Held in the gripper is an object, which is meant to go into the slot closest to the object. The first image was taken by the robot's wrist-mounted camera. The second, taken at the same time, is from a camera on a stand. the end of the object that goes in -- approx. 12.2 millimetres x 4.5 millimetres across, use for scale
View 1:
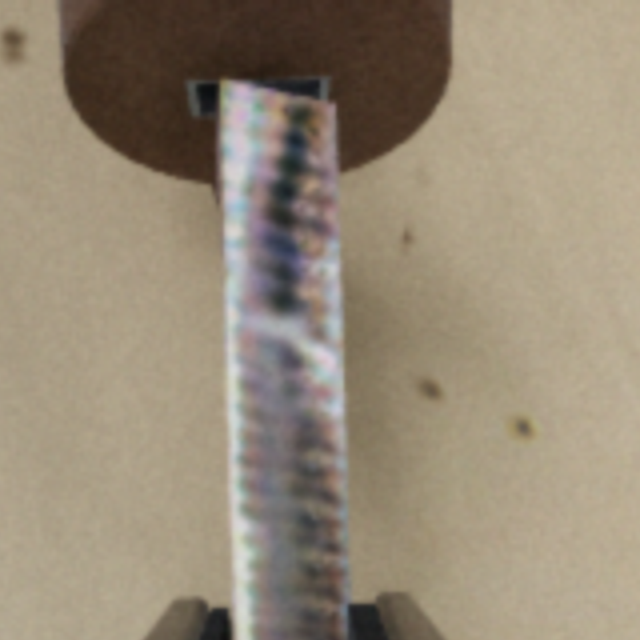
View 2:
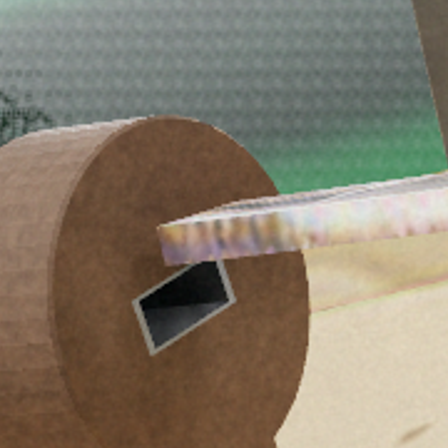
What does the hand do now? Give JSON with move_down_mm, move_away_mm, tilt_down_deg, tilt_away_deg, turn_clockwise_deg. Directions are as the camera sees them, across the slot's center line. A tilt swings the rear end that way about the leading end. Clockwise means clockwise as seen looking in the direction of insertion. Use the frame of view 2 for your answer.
{"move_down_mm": 7.4, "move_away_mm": 0.8, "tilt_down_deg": 1, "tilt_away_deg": 1, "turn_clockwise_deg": -10}
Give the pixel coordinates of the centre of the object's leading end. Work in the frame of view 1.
(274, 96)
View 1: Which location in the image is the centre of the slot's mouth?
(258, 98)
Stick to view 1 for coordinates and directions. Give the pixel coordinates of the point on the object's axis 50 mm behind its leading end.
(286, 582)
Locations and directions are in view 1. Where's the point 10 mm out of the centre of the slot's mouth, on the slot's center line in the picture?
(261, 195)
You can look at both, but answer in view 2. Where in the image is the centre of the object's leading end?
(196, 234)
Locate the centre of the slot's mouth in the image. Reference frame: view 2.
(184, 301)
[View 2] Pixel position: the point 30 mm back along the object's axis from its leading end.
(389, 209)
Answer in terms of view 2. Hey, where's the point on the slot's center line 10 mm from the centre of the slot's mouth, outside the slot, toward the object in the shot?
(247, 294)
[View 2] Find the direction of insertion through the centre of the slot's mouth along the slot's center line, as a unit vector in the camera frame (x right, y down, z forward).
[-0.72, 0.08, 0.69]
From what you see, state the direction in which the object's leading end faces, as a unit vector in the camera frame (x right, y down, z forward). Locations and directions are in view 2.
[-0.71, 0.10, 0.70]
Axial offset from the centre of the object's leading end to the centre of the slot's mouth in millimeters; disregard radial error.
4 mm
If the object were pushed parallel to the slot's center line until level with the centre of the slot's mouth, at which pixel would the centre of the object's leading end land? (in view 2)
(172, 236)
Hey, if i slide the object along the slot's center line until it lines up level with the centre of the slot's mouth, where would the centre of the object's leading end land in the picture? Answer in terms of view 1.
(273, 56)
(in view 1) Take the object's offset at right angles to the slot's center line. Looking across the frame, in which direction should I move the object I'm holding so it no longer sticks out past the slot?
To the left.
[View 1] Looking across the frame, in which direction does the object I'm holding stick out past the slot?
To the right.
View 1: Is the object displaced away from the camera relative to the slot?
No
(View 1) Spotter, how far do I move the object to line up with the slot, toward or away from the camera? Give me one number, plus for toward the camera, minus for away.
-7 mm
